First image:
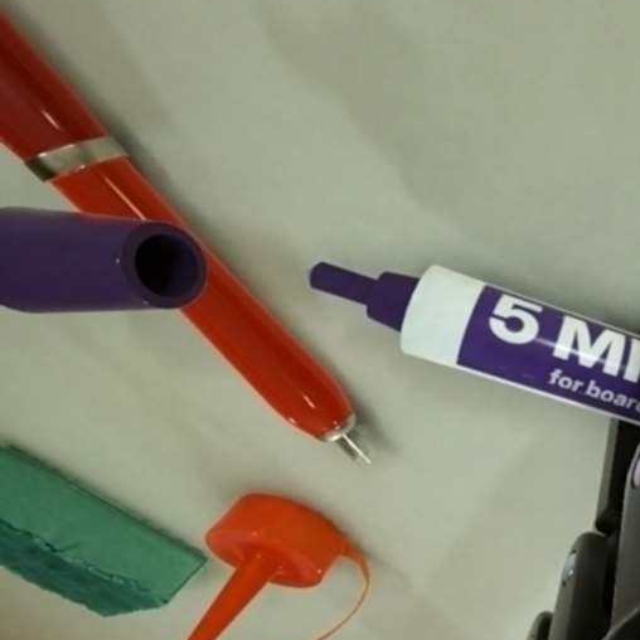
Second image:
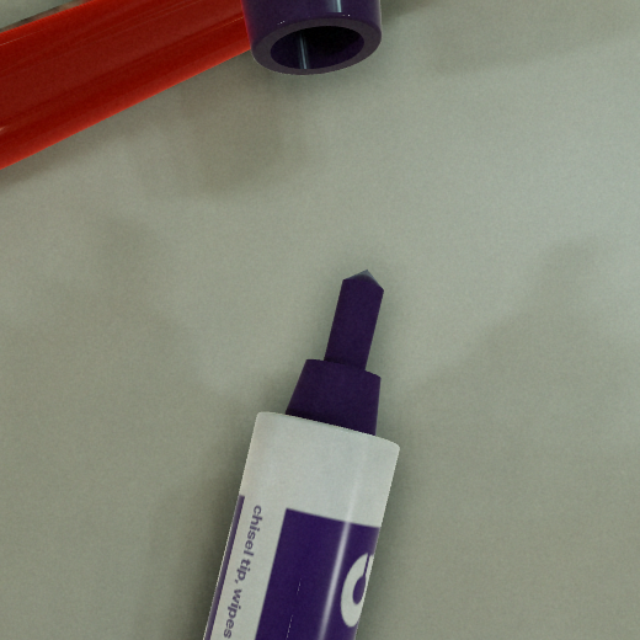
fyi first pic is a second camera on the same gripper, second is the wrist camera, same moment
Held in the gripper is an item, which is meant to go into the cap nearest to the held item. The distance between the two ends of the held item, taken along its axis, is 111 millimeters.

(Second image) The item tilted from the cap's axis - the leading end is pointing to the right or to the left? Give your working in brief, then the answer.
Leading end at [367, 269]
30 mm back along its center line: [307, 520]
If it were straight, that would be at [401, 523]
The difference has a component of 91.3 px to the left
At about 8.55 px/mm, that's 91.3 / 8.55 = 10.7 mm
Its tail end leans asin(10.7 / 30) = 21° that way, so its leading end points to the right
So: Right

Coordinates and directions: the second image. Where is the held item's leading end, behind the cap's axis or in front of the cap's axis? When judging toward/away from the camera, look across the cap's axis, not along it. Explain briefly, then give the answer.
The second image: leading end at [367, 269], cap at [317, 48]
The first image: leading end at [305, 271], cap at [168, 266]
Let g be the gap along the axis, d the offset away from the second image's camera, and s the offset to the right in the second image
s ≈ 2.4 mm
In the second image it looks 23.7 mm out along the axis: 0.92 g + 0.4 d = 23.7
In the first image it looks -0.1 mm across the axis (down is positive): -0.63 d - 0.78 s = -0.1
Solving: g = 27.0 mm, d = -2.8 mm
So: In front

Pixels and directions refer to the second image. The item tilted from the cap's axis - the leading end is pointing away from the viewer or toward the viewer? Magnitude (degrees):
3° away
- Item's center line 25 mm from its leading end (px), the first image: [452, 319]
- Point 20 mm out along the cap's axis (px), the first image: [281, 270]
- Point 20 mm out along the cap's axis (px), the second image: [339, 217]
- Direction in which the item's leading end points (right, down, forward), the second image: [0.23, -0.97, 0.01]
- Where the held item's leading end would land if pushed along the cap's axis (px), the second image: [336, 35]
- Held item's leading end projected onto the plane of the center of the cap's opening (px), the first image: [147, 264]

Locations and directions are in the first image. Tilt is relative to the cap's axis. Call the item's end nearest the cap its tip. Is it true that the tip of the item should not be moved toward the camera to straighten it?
Yes

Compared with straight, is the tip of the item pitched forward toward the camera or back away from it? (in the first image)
The tip is pitched forward toward the camera.
